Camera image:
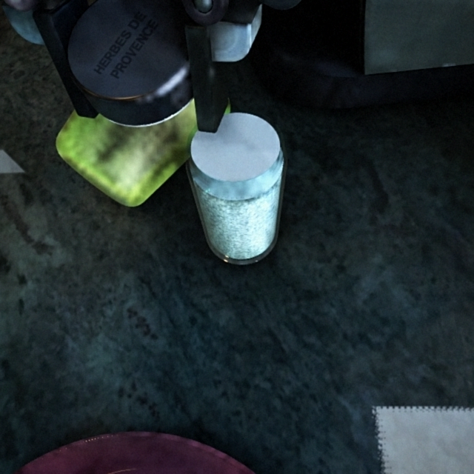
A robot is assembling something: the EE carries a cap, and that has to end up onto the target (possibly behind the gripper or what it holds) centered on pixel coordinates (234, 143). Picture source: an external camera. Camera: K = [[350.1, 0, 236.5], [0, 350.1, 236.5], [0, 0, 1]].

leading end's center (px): [145, 71]
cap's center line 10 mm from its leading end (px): [134, 50]
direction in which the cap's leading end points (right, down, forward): [0.10, 0.22, 0.97]
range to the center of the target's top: 14.8 cm
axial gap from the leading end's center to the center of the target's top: 25.9 mm
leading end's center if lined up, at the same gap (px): [230, 93]
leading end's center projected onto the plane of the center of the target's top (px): [163, 123]
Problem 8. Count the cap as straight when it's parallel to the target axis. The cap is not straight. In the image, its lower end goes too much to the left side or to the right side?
right
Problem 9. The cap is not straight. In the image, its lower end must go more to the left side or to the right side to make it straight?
left
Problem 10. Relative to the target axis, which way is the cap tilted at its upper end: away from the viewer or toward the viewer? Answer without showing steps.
toward
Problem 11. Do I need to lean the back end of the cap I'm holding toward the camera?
No.
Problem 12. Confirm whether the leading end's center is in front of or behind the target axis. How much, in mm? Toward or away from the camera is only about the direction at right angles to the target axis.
behind, 18.9 mm
